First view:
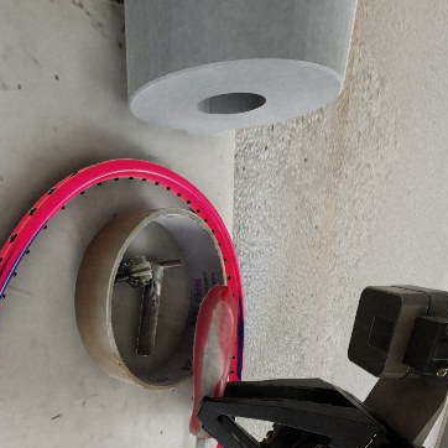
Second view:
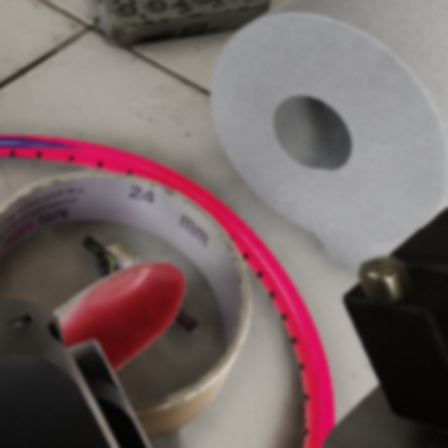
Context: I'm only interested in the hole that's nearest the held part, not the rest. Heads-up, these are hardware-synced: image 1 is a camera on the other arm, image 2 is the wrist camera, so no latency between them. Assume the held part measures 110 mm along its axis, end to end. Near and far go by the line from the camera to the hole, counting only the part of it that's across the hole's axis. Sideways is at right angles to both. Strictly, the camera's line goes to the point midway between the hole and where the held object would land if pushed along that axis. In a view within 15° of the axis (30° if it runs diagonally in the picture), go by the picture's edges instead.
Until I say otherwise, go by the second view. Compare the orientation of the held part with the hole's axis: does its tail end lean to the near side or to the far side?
far side
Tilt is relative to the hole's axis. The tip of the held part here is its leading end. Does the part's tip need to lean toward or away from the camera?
It needs to lean away from the camera.
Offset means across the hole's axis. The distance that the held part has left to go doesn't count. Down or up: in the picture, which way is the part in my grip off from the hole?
down
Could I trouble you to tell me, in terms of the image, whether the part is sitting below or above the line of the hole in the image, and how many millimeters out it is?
Below, 9.2 mm
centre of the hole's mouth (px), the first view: (230, 104)
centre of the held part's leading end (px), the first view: (220, 284)
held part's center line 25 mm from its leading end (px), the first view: (214, 337)
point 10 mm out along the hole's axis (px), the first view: (228, 137)
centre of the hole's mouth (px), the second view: (310, 134)
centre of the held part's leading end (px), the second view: (178, 273)
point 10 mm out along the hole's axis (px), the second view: (289, 149)
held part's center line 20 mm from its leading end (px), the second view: (121, 314)
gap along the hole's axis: 64.3 mm
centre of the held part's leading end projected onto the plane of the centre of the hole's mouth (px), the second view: (327, 161)
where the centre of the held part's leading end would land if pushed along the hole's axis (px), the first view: (231, 111)
